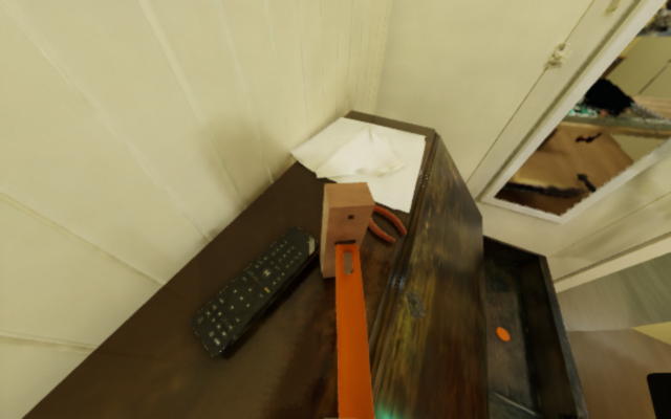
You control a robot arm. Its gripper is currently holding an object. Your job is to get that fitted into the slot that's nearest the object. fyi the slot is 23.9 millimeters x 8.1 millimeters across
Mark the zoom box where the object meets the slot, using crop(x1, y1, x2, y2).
crop(290, 220, 410, 340)
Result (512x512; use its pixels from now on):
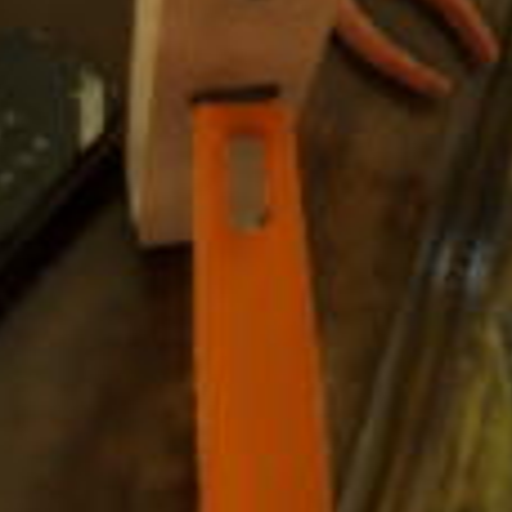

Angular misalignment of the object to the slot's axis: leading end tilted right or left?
Right

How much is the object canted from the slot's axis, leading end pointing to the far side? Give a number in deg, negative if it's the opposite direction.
7

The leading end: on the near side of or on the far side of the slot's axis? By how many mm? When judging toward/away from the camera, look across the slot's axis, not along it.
Near side, 9.1 mm

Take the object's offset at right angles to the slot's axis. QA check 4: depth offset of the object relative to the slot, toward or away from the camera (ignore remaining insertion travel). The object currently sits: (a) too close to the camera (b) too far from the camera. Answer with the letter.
a

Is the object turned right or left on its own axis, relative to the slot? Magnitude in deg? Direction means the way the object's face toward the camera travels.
Left, 6°
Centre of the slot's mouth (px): [234, 96]
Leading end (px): [241, 107]
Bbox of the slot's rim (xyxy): [186, 84, 281, 108]
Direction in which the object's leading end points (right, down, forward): [-0.01, -0.69, 0.73]
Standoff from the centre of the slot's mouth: 8.6 mm
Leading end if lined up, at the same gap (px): [241, 126]
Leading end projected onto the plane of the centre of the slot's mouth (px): [233, 76]
